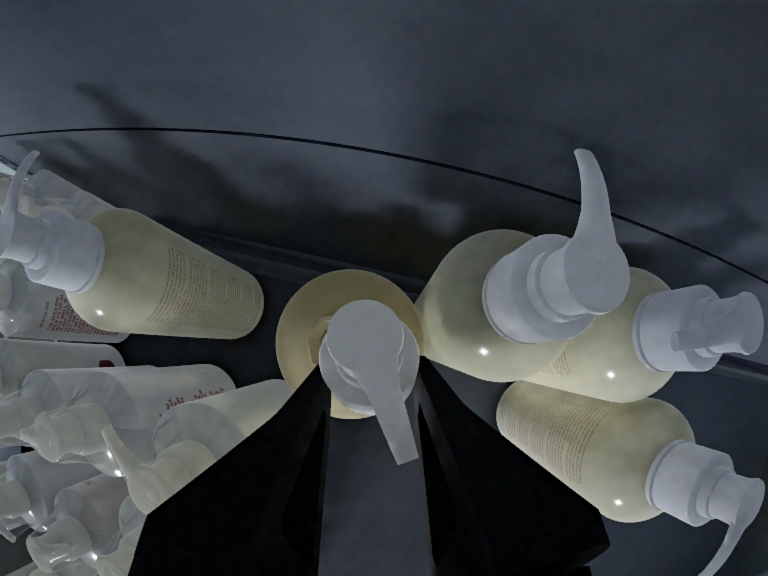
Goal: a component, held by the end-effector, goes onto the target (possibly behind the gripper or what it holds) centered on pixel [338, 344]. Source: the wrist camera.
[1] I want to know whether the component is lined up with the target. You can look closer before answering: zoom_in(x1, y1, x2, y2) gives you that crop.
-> zoom_in(240, 270, 450, 480)
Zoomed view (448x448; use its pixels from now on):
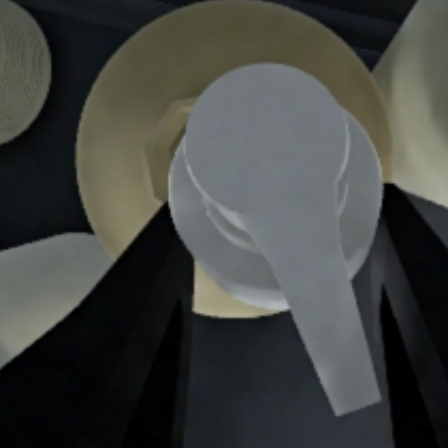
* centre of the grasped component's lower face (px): (281, 216)
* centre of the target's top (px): (210, 158)
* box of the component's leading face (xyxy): [188, 129, 374, 309]
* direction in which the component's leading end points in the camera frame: [0.01, 0.44, 0.90]
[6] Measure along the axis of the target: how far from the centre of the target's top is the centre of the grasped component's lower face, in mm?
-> Can't tell exactly from nearly end-on: about 6 to 20 mm. A look from the side would settle it.
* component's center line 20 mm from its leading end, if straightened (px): (273, 228)
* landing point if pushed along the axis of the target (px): (284, 211)
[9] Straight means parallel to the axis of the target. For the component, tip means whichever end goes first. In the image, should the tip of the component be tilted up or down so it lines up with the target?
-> up
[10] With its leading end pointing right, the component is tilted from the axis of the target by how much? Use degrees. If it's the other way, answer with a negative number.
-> 0
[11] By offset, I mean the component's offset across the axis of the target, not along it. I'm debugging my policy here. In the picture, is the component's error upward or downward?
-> Downward
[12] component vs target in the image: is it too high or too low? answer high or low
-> low
